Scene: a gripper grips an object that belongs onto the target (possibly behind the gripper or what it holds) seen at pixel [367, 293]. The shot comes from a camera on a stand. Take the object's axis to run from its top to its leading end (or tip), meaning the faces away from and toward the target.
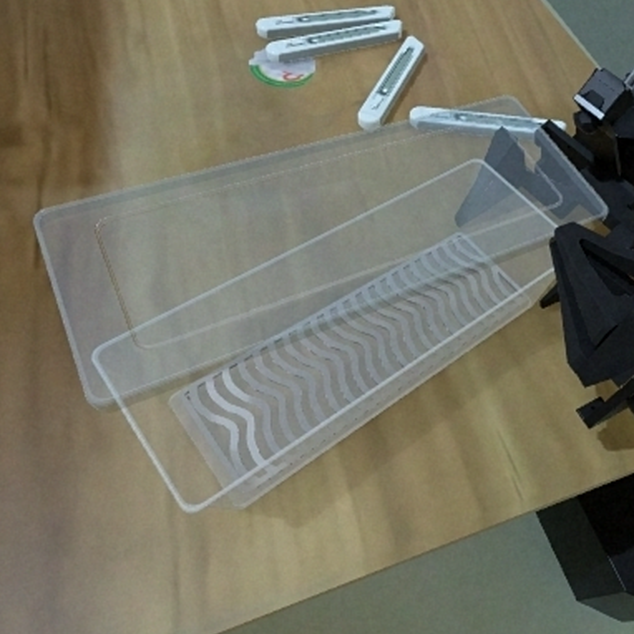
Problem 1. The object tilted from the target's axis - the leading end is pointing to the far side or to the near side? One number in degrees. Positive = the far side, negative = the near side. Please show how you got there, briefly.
If it were straight, the object would be seen about 44° from end-on
It's seen about 41° from end-on
Its top leans 44 - 41 = 3° to the near side, so its leading end points to the far side
So: 3

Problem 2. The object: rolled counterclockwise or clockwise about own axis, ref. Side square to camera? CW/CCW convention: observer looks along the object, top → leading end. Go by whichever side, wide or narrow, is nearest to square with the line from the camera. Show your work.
Across its leading end, its midline runs from [65, 312] to [555, 159]
Square to the camera, that would run from [67, 208] to [595, 234]
So it's rolled about 25° counterclockwise
So: counterclockwise

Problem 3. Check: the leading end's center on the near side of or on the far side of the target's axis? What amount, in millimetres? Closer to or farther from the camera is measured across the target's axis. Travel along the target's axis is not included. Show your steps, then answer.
Leading end at [354, 222], target at [367, 293]
Gap along the axis ≈ 38.2 mm
Pushed straight on, it lands at [356, 266]
Its miss has a component of 27.4 px to the far side
Scale that way ≈ 1.31 px/mm
Offset = 27.4 / 1.31 = 20.9 mm
So: 20.9 mm to the far side

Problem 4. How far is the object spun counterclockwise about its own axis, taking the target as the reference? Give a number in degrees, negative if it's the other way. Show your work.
Across its leading end, its midline runs from [65, 312] to [555, 159]
Matched to the target, that would run from [85, 356] to [531, 134]
So it's rolled about 10° clockwise
So: -10

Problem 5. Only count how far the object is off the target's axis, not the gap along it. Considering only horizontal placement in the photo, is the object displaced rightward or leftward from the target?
It's displaced leftward.

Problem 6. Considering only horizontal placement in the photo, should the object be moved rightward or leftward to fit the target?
It should be moved rightward.

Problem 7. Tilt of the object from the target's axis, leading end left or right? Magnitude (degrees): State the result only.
2 deg left
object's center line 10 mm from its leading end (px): [354, 209]
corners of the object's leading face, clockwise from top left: [38, 223], [509, 103], [607, 221], [97, 418]
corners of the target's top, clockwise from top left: [85, 351], [478, 155], [586, 248], [186, 520]
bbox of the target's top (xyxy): [85, 155, 586, 520]
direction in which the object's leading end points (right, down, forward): [-0.15, 0.46, 0.88]
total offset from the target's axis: 21.9 mm
